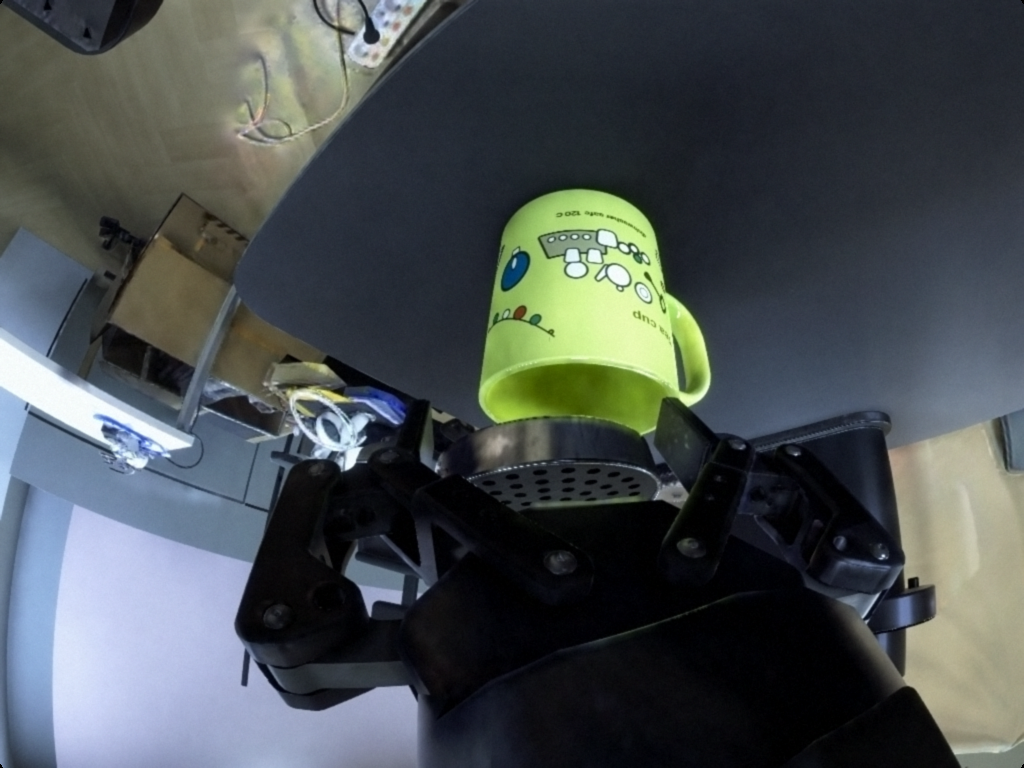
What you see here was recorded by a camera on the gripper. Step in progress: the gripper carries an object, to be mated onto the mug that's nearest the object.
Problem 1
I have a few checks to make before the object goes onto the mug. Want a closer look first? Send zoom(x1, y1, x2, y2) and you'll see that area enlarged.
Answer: zoom(310, 170, 740, 600)
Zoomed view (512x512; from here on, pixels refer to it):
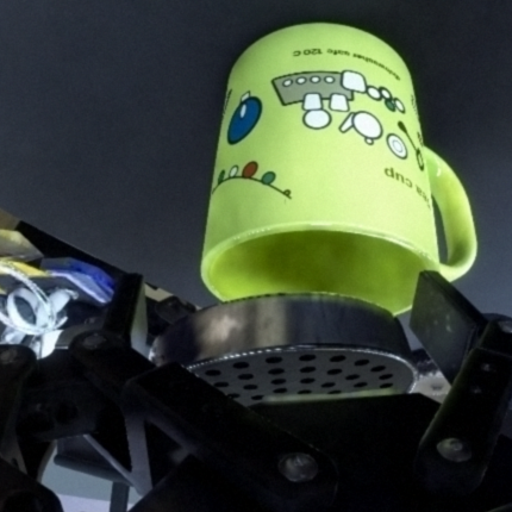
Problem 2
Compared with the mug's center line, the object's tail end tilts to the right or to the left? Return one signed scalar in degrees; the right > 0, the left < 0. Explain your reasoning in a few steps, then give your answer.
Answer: Leading end at (277, 353)
10 mm back along its center line: (280, 380)
If it were straight, that would be at (276, 381)
The difference has a component of 4.5 px to the right
At about 3.02 px/mm, that's 4.5 / 3.02 = 1.5 mm
Its tail end leans asin(1.5 / 10) = 9° that way, so its leading end points to the left
Final answer: 9
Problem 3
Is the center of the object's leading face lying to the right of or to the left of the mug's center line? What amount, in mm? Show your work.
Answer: Leading end at (277, 353), mug at (321, 286)
Gap along the axis ≈ 25.7 mm
Pushed straight on, it lands at (281, 284)
Its miss has a component of 39.7 px to the left
Scale that way ≈ 2.8 px/mm
Offset = 39.7 / 2.8 = 14.2 mm
Final answer: 14.2 mm left
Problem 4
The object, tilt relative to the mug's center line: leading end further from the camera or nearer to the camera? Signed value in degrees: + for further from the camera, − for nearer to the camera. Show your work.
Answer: Leading end at (277, 353)
10 mm back along its center line: (280, 380)
If it were straight, that would be at (276, 381)
The difference has a component of 0.8 px nearer to the camera
At about 0.71 px/mm, that's 0.8 / 0.71 = 1.1 mm
Its tail end leans asin(1.1 / 10) = 6° that way, so its leading end points further from the camera
Final answer: 6
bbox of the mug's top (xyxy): [200, 225, 440, 326]
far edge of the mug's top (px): (316, 326)
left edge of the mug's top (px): (201, 282)
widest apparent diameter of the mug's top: 240 px
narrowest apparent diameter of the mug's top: 101 px
